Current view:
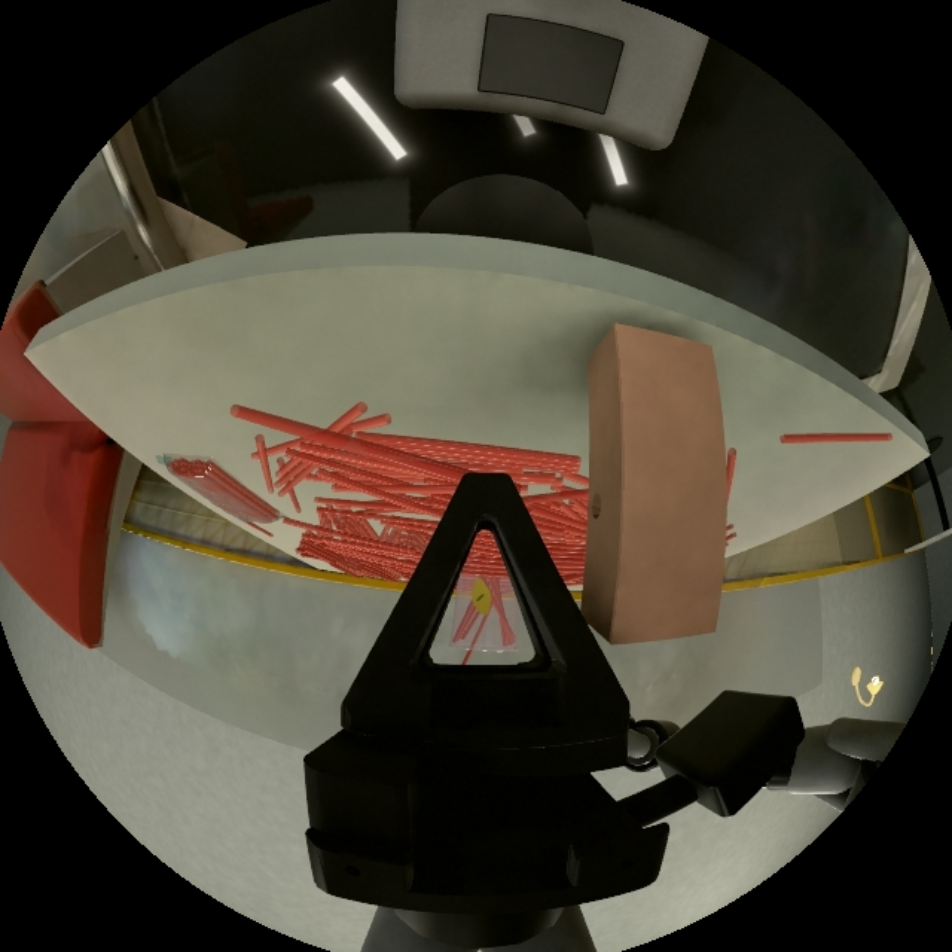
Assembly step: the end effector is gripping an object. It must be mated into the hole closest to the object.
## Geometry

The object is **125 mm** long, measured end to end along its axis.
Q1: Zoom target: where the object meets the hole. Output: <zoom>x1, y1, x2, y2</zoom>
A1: <zoom>410, 380, 640, 610</zoom>
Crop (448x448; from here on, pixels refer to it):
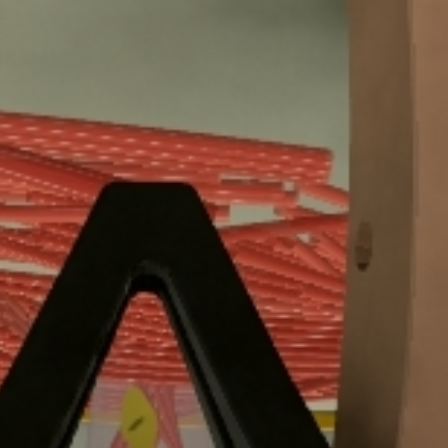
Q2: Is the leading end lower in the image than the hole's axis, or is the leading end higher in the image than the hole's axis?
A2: Higher
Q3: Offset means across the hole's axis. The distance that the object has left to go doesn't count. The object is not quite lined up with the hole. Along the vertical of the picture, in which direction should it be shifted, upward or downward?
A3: Downward
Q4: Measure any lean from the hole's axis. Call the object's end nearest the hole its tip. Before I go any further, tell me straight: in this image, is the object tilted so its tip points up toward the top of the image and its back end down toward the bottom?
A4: No
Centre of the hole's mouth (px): (363, 245)
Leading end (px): (213, 220)
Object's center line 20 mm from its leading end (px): (96, 187)
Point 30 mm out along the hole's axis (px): (185, 236)
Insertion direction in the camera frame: [1.00, 0.06, 0.00]
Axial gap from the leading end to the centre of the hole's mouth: 25.5 mm
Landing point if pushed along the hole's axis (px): (361, 228)
